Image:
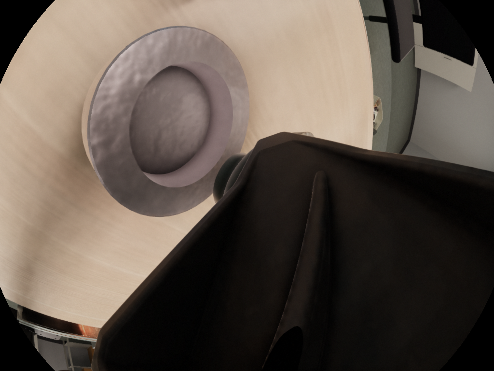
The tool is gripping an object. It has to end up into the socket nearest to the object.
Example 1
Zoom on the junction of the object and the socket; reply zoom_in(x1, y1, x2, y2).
zoom_in(40, 40, 320, 320)
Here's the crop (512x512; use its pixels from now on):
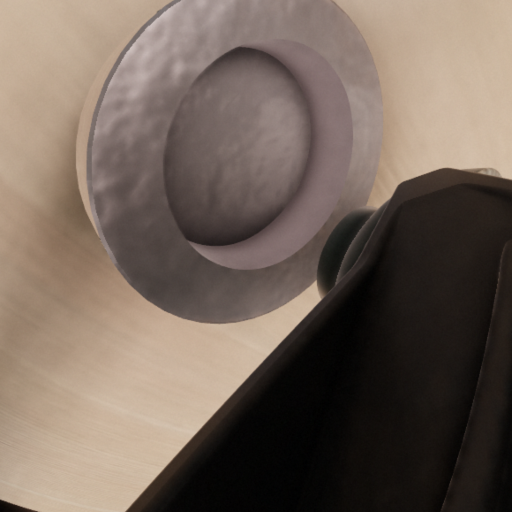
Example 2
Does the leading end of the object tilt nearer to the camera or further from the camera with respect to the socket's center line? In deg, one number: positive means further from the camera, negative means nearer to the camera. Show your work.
If it were straight, the object would be seen about 58° from end-on
It's seen about 57° from end-on
Its back end leans 58 - 57 = 1° nearer to the camera, so its leading end points further from the camera
Answer: 1
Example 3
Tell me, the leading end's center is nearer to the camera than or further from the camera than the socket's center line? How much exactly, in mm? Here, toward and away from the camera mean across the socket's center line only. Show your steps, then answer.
Leading end at (355, 258), socket at (276, 158)
Gap along the axis ≈ 17.0 mm
Pushed straight in, it lands at (317, 240)
Its miss has a component of 67.7 px further from the camera
Scale that way ≈ 2.29 px/mm
Offset = 67.7 / 2.29 = 29.6 mm
Answer: 29.6 mm further
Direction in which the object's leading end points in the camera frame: [-0.79, -0.37, 0.48]
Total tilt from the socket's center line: 1 degree
